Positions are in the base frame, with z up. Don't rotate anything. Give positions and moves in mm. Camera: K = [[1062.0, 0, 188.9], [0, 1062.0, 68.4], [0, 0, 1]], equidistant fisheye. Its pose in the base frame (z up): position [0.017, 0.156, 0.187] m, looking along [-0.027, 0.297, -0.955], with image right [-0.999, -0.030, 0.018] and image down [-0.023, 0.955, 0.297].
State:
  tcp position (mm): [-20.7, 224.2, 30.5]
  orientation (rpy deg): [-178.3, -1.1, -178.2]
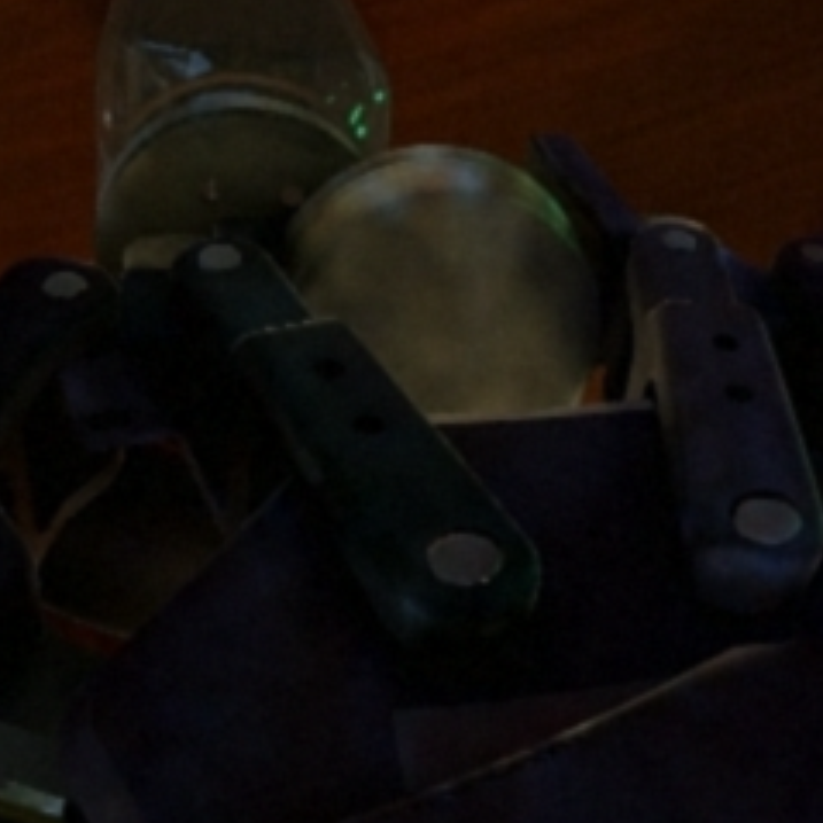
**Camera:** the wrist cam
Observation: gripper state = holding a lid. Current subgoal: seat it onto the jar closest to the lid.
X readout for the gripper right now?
-20.7
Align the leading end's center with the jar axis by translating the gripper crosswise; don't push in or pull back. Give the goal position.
[4.6, 218.5, 30.5]
